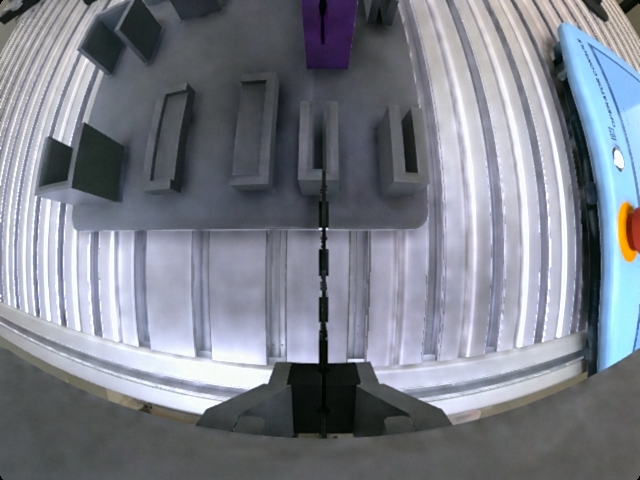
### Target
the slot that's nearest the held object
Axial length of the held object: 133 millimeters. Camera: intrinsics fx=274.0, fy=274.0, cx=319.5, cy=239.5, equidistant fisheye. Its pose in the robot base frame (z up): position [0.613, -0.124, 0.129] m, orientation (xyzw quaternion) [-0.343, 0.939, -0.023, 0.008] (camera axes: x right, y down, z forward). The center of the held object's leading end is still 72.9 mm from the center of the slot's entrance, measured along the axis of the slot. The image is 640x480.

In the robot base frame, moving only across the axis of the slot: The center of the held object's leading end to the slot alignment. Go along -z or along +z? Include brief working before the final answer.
Move right ≈ 0.1 mm, along [-0.76, -0.65, 0.01]
Move to the far side ≈ -2.7 mm, along [-0.01, -0.01, -1.00]
z: 0.1 × 0.01 + -2.7 × -1.0 = 2.7 mm
So: +z
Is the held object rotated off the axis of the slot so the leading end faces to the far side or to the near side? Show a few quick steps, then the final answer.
If it were straight, the held object would be seen about 75° from end-on
It's seen about 77° from end-on
Its back end leans 77 - 75 = 2° to the far side, so its leading end points to the near side
So: near side
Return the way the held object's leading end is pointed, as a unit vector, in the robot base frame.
[0.65, -0.76, 0.03]
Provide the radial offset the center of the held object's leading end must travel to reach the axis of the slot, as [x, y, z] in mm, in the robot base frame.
[-0.1, -0.1, 2.7]
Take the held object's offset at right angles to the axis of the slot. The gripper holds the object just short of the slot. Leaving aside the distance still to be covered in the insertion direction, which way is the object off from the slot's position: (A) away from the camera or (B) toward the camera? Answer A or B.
A
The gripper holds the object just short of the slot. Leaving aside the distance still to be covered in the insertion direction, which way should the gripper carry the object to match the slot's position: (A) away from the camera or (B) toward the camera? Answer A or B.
B
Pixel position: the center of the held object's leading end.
(323,180)
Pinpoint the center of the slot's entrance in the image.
(322,22)
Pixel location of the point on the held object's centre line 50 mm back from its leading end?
(324,328)
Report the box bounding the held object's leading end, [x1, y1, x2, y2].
[321, 168, 325, 189]
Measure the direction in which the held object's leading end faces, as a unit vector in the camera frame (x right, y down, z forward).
[-0.01, -1.00, 0.02]
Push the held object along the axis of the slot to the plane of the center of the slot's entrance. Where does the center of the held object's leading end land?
(322,26)
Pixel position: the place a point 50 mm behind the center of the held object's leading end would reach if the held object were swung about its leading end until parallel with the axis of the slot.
(323,329)
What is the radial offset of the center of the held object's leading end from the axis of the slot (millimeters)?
2.7 mm
